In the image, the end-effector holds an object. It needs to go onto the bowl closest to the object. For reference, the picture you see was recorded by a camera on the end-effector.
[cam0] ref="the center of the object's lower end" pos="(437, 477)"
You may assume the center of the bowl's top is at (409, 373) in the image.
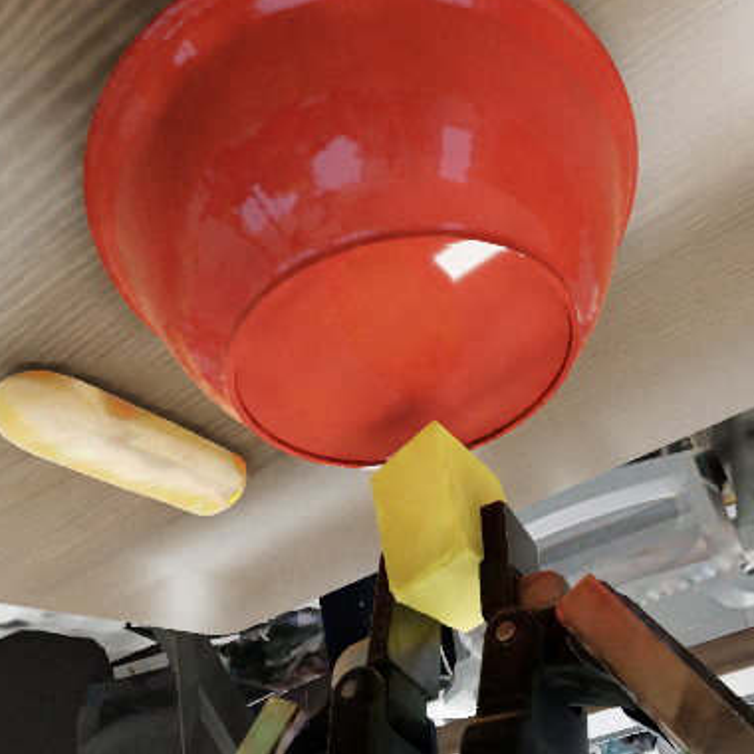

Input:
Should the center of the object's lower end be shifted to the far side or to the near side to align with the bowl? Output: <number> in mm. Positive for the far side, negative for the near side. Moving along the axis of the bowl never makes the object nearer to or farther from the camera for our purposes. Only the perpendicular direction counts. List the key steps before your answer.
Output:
Leading end at (437, 477), bowl at (409, 373)
Gap along the axis ≈ 21.9 mm
Pushed straight on, it lands at (423, 415)
Its miss has a component of 43.0 px to the far side
Scale that way ≈ 2.04 px/mm
Offset = 43.0 / 2.04 = 21.1 mm
Final answer: -21.1
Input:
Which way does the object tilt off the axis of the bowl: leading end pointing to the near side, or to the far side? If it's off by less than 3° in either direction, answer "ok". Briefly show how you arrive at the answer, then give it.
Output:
If it were straight, the object would be seen about 62° from end-on
It's seen about 58° from end-on
Its tail end leans 62 - 58 = 4° to the near side, so its leading end points to the far side
Final answer: far side
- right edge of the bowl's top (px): (570, 340)
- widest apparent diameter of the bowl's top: 338 px
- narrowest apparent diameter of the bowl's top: 214 px
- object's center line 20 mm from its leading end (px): (451, 538)
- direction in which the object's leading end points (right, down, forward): [-0.22, -0.83, 0.51]
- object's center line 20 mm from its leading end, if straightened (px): (451, 540)
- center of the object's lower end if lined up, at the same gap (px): (424, 440)
